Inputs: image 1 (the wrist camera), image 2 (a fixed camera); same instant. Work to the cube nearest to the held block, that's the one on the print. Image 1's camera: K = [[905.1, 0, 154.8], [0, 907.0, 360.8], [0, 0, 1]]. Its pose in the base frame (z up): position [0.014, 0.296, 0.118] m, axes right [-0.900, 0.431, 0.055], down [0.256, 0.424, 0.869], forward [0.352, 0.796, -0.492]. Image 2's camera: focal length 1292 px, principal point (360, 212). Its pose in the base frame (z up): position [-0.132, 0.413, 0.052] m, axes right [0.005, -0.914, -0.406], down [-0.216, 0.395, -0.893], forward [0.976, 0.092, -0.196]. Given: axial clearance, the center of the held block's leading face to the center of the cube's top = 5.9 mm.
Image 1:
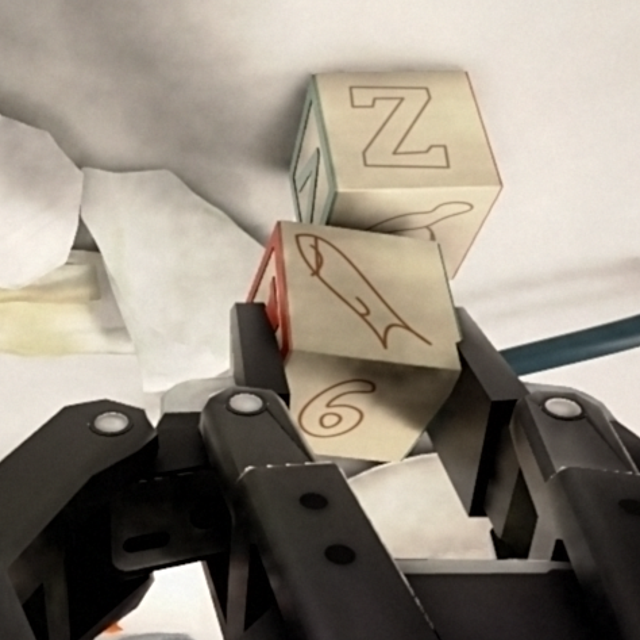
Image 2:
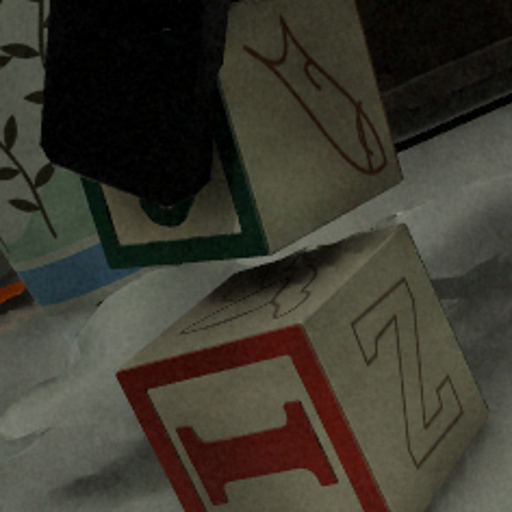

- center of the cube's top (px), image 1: (398, 240)
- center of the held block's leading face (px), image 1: (332, 284)
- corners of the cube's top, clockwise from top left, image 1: (334, 191), (505, 186), (453, 282), (305, 287)
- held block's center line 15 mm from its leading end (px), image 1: (341, 345)
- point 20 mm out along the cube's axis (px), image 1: (419, 329)
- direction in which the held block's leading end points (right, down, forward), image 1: [0.02, -0.80, 0.61]
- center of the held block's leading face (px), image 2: (259, 225)
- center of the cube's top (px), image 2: (263, 293)
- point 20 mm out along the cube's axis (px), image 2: (195, 152)
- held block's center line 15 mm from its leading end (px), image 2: (228, 121)
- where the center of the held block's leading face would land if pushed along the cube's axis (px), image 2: (277, 263)
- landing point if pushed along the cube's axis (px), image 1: (328, 259)

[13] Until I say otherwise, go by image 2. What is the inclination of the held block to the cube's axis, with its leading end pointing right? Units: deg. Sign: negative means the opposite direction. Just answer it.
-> -8.6

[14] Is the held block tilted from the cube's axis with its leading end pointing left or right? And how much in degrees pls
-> 8.6° left

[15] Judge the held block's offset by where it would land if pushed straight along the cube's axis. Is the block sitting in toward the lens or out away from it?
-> out

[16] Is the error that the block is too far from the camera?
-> Yes

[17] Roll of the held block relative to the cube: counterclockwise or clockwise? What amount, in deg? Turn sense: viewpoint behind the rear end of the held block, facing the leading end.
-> 8.5° clockwise

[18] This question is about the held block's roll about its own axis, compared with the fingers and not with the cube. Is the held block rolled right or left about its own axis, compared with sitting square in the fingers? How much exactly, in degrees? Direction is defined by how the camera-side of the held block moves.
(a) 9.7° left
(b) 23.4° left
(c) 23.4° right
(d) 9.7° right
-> a

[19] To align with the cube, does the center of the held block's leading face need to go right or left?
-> left
